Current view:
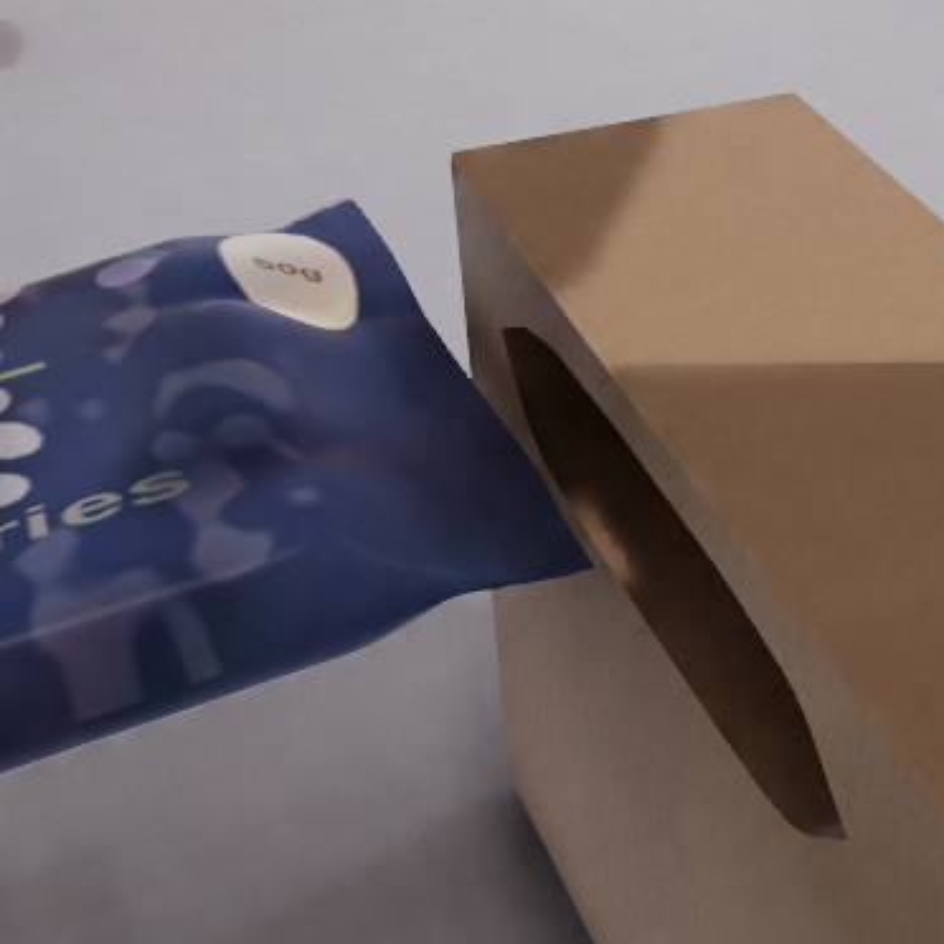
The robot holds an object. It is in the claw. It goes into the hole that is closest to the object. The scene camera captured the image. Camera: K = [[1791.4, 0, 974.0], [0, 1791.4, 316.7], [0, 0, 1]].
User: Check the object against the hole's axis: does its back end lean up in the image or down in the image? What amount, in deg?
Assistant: Down, 3 degrees
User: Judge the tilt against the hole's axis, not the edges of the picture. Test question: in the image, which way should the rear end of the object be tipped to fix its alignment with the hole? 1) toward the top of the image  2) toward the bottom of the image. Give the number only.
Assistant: 1
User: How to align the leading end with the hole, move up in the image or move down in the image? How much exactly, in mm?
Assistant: Down, 19.4 mm
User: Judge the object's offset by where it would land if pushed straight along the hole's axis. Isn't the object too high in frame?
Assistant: Yes
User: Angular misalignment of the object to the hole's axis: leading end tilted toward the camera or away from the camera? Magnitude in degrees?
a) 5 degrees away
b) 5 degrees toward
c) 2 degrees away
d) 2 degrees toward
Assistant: d
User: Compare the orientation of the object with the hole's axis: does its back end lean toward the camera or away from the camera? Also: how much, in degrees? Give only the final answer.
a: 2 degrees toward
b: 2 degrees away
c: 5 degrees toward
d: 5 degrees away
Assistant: b
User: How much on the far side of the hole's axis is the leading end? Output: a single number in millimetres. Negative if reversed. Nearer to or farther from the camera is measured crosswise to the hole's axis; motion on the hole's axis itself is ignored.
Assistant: 28.2
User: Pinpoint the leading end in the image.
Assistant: [461, 354]
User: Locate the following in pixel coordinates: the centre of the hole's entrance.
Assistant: [644, 546]
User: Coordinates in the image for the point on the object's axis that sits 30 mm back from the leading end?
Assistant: [110, 458]
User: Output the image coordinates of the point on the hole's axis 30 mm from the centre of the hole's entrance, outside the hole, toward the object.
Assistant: [241, 665]
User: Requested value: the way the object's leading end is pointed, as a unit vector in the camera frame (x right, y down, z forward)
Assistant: [0.85, -0.28, 0.44]
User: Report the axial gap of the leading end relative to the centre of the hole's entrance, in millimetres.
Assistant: 3.7 mm
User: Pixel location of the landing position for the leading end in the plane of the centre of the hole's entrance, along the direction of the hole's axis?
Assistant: [502, 345]
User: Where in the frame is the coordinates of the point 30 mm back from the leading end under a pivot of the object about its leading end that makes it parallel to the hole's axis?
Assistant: [104, 437]
